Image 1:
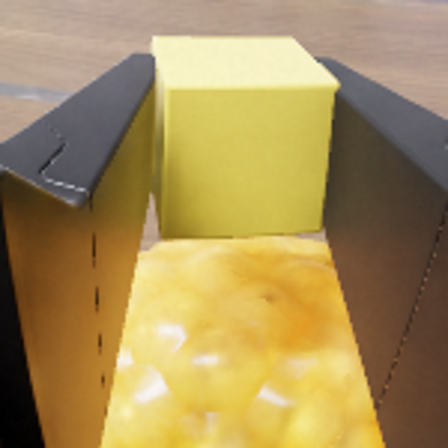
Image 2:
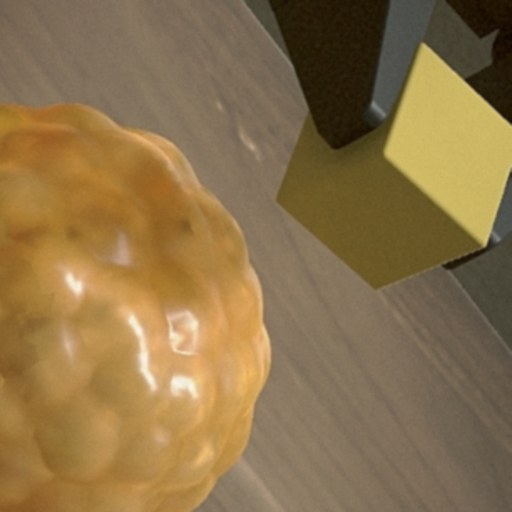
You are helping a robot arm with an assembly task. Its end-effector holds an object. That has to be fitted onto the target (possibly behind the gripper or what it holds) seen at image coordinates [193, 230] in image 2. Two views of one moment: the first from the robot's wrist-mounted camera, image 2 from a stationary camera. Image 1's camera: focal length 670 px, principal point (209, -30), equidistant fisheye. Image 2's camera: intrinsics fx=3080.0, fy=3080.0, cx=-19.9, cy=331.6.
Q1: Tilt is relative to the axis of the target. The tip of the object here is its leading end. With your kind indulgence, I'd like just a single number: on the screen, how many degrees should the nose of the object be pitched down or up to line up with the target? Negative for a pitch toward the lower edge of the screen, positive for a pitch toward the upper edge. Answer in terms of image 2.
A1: -3°
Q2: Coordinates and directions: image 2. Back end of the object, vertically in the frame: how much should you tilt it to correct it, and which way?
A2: 3°, up
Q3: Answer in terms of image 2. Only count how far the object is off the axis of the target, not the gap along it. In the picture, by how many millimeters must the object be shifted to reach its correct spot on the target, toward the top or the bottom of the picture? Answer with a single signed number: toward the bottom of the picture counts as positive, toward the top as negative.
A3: -6 mm
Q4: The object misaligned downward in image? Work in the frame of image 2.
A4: Yes
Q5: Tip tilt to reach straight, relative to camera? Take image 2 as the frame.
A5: 7° toward the camera.
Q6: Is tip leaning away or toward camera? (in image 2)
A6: away
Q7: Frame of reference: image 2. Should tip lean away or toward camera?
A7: toward
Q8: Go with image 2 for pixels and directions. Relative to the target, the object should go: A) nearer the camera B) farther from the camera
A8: A
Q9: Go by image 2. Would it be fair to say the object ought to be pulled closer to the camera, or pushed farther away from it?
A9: pulled
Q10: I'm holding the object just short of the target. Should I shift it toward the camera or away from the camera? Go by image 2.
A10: I should shift it toward the camera.
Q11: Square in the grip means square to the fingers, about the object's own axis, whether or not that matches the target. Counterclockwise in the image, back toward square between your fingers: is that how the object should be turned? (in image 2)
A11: No
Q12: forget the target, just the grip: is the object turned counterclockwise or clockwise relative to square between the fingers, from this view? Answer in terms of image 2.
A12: counterclockwise
